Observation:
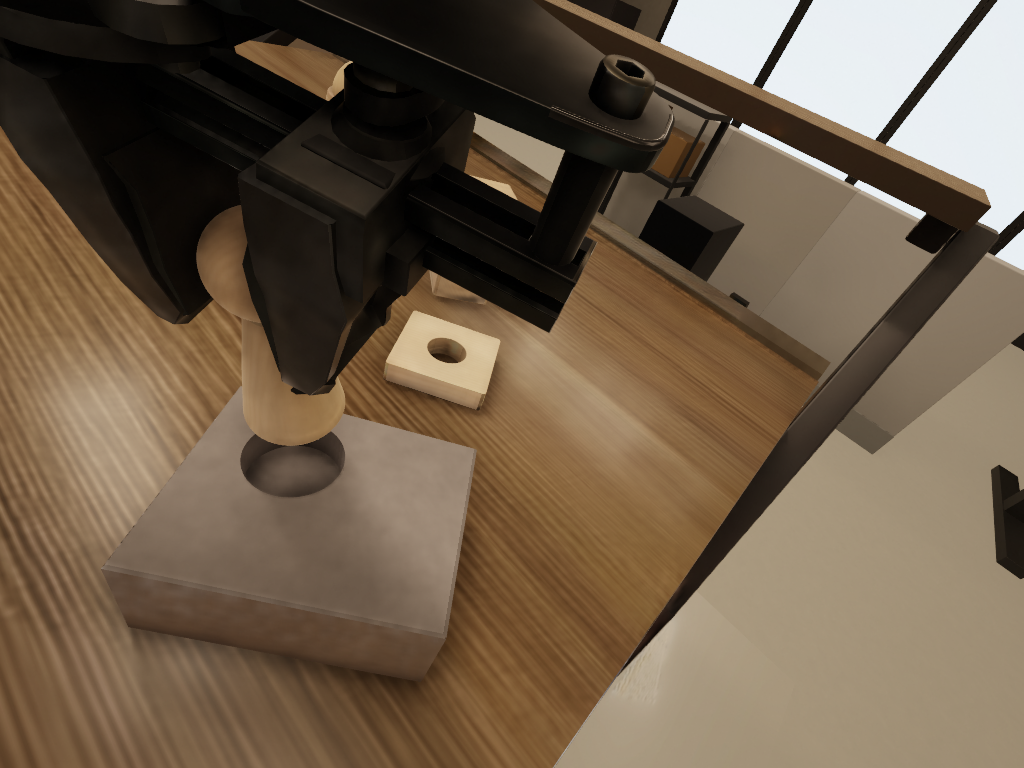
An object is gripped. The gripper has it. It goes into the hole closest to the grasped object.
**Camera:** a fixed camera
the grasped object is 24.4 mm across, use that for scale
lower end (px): (295, 403)
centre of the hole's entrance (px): (294, 456)
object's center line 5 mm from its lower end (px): (293, 393)
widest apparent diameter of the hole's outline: 105 px
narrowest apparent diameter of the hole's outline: 76 px
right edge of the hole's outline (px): (345, 455)
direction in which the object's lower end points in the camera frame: [-0.26, 0.52, 0.81]
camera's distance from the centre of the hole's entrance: 14.8 cm
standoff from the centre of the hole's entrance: 16.6 mm
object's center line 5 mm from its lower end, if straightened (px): (296, 389)
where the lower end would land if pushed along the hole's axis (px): (294, 443)
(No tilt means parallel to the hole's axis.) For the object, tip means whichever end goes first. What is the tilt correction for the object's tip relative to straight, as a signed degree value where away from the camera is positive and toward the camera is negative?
-14°
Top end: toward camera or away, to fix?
away
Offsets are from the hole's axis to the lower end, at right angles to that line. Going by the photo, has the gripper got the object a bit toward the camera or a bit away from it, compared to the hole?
A bit away from the camera, 4.5 mm.
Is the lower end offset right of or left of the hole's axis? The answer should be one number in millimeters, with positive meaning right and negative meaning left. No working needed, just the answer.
-0.3
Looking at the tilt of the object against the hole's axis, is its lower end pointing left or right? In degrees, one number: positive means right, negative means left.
7
